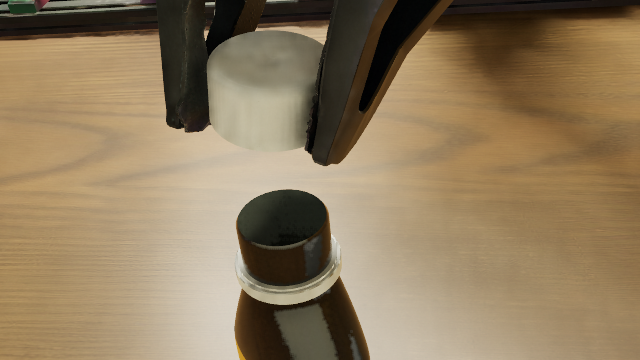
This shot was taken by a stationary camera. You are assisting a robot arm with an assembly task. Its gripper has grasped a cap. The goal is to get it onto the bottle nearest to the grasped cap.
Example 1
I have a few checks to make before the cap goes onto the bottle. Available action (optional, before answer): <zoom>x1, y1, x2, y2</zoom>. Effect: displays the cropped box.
<zoom>120, 0, 430, 310</zoom>
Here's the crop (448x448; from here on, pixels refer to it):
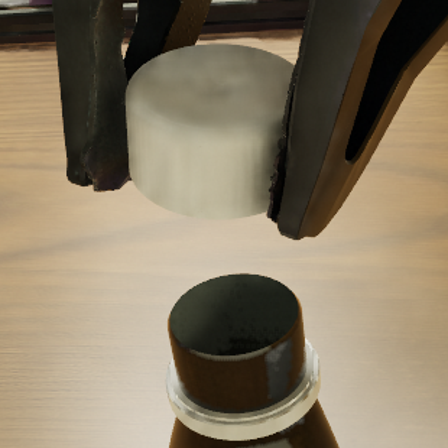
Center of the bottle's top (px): (234, 312)
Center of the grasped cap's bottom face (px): (220, 165)
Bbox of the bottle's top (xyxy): [165, 271, 302, 358]
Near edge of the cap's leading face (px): (227, 220)
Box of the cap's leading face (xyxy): [129, 117, 309, 220]
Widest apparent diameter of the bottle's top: 137 px
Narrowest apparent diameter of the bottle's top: 85 px
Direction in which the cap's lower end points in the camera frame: [-0.03, 0.77, 0.64]
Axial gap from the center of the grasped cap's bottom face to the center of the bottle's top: 30.4 mm
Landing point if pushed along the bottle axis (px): (239, 305)
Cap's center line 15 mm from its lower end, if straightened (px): (208, 85)
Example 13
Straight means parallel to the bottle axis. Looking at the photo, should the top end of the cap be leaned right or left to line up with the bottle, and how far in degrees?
Left, 6.0°
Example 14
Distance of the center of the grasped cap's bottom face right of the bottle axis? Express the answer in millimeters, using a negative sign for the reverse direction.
+1.3
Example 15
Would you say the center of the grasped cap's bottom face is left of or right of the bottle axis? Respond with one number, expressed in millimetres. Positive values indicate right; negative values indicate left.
+1.3
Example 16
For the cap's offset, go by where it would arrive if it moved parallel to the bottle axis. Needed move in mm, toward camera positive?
1.8 mm
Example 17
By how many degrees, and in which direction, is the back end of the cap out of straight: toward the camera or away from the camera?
4.5°, toward the camera
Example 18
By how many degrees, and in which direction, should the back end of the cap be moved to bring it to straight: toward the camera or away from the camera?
4.5°, away from the camera
